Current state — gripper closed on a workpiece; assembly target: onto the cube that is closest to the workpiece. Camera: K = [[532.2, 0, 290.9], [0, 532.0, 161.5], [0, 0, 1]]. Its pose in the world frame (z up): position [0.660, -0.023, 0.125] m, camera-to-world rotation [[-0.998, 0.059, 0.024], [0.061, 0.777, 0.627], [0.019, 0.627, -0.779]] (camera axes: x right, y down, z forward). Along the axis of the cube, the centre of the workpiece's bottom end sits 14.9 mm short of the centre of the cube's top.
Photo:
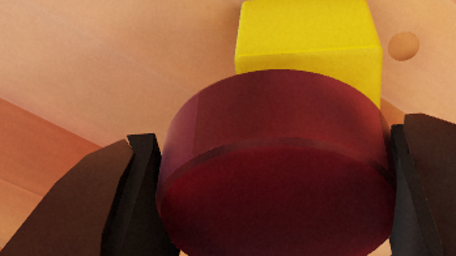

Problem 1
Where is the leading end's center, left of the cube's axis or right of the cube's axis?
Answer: Left
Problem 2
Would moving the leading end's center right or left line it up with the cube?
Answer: Right
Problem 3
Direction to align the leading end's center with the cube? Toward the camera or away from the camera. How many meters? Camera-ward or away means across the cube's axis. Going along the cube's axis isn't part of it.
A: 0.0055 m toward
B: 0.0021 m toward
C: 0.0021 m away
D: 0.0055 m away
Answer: C
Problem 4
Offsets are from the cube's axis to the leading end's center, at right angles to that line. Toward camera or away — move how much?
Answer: 2.1 mm away from the camera.
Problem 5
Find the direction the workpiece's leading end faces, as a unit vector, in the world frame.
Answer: [0.00, -0.20, -0.98]
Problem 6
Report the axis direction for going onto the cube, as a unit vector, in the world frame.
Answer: [0.00, 0.00, -1.00]
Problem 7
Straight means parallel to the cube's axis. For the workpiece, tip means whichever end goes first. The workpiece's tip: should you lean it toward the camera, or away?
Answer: away
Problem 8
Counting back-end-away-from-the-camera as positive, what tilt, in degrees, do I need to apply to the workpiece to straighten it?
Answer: -11.8 degrees
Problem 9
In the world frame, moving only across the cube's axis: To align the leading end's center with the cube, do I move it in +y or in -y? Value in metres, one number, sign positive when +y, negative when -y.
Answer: 0.0022
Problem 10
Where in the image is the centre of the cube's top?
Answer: (311, 113)
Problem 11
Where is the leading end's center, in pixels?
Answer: (279, 149)
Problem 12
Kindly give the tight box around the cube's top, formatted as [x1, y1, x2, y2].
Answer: [234, 47, 383, 169]
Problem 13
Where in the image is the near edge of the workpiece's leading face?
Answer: (271, 64)
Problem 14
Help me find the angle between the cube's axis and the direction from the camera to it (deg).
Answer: 33.8 degrees
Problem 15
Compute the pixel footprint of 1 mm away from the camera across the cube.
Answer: 3.9
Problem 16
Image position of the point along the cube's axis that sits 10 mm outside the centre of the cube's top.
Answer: (313, 141)
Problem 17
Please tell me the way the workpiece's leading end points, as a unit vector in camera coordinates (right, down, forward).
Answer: [-0.03, -0.77, 0.63]
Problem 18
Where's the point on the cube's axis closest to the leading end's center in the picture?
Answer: (315, 157)
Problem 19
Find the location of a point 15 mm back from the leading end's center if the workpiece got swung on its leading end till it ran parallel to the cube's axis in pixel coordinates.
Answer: (279, 204)
